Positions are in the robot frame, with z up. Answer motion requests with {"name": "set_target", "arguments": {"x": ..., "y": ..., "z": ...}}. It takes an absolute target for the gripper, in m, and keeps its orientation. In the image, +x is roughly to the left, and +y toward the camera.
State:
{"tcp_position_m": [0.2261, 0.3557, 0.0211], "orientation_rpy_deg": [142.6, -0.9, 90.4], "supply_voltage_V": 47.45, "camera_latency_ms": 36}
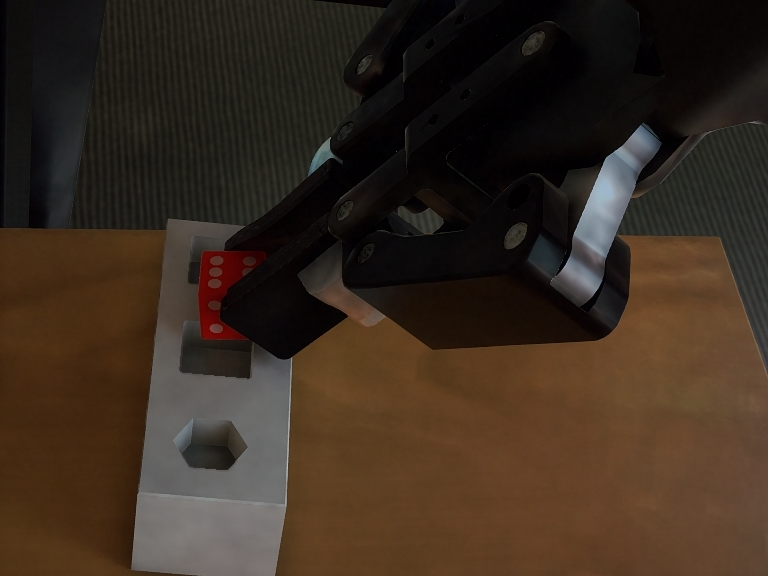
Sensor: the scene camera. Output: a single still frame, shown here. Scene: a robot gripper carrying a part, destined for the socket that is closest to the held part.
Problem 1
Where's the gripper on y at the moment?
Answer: 0.3557
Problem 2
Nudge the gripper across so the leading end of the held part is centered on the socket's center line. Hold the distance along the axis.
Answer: {"name": "set_target", "arguments": {"x": 0.2294, "y": 0.3627, "z": 0.0211}}
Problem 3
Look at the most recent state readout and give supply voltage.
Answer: 47.45 V
